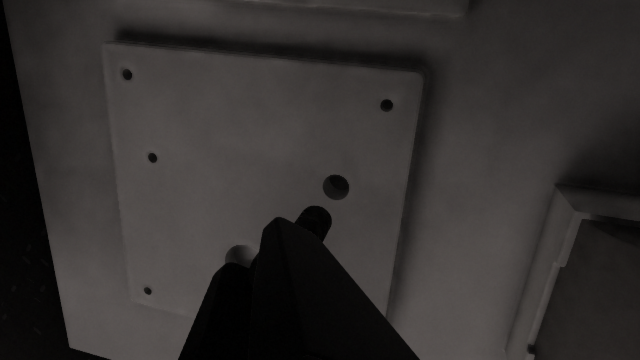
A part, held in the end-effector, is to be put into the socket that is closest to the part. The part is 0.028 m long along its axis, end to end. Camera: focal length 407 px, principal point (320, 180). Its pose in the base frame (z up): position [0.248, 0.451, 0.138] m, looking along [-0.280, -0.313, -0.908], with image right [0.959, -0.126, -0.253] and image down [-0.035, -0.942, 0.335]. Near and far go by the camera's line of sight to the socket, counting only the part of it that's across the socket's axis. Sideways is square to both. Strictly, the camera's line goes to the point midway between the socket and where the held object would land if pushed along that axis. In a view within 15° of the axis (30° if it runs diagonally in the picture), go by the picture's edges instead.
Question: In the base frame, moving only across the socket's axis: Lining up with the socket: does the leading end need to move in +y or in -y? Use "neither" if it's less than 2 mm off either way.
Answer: -y
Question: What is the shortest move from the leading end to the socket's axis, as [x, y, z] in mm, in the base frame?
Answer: [-2.7, -3.5, 0.0]
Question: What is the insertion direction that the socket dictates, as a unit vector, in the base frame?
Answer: [0.00, 0.00, -1.00]
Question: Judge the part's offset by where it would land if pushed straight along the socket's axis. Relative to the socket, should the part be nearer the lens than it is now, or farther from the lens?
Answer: Farther
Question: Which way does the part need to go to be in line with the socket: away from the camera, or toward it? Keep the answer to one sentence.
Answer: It needs to go away from the camera.
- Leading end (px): (316, 219)
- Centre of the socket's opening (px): (335, 187)
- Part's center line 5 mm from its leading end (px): (311, 227)
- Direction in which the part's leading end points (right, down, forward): [0.25, -0.33, 0.91]
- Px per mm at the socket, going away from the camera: 2.7
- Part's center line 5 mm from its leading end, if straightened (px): (311, 228)
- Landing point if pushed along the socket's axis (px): (342, 177)
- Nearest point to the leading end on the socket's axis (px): (308, 231)
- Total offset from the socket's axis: 0.0044 m
